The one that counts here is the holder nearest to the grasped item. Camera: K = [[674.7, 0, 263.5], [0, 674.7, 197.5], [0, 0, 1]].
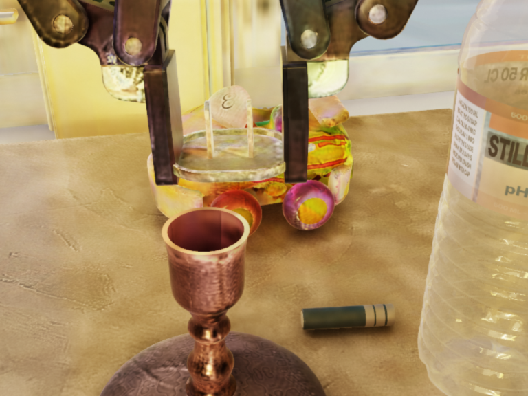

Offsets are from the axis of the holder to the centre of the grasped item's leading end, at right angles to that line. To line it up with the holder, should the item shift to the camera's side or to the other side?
the other side

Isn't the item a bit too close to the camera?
Yes

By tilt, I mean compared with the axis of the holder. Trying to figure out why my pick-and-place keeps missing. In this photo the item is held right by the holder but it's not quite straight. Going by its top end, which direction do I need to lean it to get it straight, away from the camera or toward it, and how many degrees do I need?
Toward the camera, 3°

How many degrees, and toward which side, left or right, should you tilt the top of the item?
2 degrees, right

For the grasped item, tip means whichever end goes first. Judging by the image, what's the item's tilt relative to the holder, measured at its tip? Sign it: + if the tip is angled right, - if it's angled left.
2°

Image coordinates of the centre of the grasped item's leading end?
(231, 158)

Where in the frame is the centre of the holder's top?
(205, 229)

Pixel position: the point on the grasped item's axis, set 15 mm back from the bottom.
(228, 113)

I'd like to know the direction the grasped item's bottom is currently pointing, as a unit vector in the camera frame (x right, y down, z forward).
[0.03, 0.88, 0.47]

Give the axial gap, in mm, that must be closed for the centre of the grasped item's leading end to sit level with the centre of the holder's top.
28.0 mm

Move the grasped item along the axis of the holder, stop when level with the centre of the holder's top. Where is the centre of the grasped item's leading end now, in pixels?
(232, 233)

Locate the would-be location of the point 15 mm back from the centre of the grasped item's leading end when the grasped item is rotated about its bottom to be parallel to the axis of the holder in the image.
(230, 114)

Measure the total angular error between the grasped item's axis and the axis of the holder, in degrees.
4 deg
